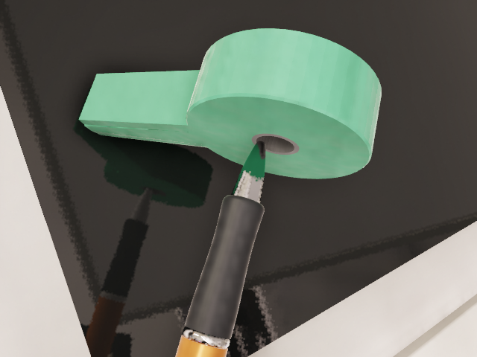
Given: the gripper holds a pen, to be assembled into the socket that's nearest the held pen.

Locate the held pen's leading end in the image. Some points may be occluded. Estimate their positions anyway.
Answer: [261, 142]
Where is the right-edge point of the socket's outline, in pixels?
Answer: [294, 149]
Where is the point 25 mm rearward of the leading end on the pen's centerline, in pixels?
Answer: [237, 226]
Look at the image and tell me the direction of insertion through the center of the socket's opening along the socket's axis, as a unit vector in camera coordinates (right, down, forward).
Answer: [0.24, -0.93, 0.29]
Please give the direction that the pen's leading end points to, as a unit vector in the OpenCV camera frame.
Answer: [0.27, -0.93, 0.26]
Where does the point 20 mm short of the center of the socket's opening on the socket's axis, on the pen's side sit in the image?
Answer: [259, 210]
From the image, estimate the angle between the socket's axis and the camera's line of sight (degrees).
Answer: 67
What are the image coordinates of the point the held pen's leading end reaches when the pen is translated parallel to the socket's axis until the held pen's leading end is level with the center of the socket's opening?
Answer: [261, 141]
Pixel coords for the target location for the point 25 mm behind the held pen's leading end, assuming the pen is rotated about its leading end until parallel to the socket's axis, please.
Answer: [240, 226]
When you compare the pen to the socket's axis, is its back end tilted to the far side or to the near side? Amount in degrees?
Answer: 2° to the far side
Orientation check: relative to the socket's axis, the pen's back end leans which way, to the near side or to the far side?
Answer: far side
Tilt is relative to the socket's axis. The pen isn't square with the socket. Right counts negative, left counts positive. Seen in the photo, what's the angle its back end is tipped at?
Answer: 2°
